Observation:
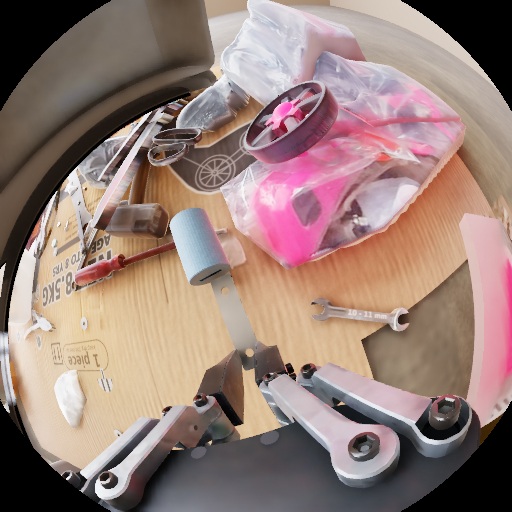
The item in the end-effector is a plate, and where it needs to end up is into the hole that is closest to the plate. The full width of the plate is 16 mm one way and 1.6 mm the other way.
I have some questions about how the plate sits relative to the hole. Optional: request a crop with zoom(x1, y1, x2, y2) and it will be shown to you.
zoom(160, 240, 290, 370)
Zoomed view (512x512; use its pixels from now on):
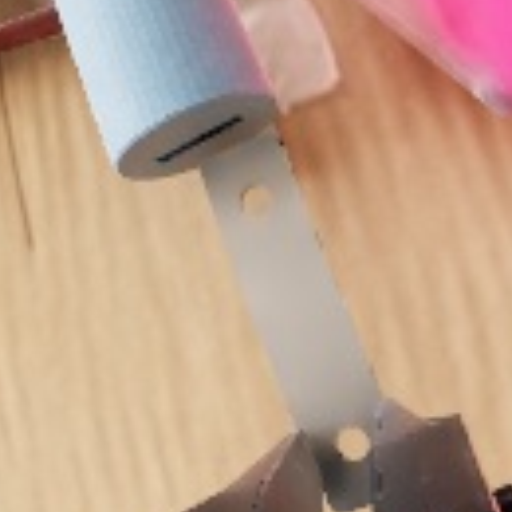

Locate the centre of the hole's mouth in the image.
(199,140)

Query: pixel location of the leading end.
(236,147)

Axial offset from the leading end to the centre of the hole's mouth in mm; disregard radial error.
3.5 mm

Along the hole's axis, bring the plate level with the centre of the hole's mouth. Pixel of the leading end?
(229,130)

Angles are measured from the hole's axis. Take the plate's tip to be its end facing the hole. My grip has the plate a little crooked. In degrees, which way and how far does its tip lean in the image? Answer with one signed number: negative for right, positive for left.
-4°

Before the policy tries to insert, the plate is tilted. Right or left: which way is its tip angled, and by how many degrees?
Right, 4 degrees

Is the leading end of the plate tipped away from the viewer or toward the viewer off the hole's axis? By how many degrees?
2 degrees away

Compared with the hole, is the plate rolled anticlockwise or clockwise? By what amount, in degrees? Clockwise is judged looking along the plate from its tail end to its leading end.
3 degrees clockwise

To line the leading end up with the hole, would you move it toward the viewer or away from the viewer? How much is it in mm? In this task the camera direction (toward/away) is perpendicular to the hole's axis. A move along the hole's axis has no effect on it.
Unclear from this view: somewhere between 8.0 mm toward and 2.0 mm away. I'd look again from closer, or from another side.
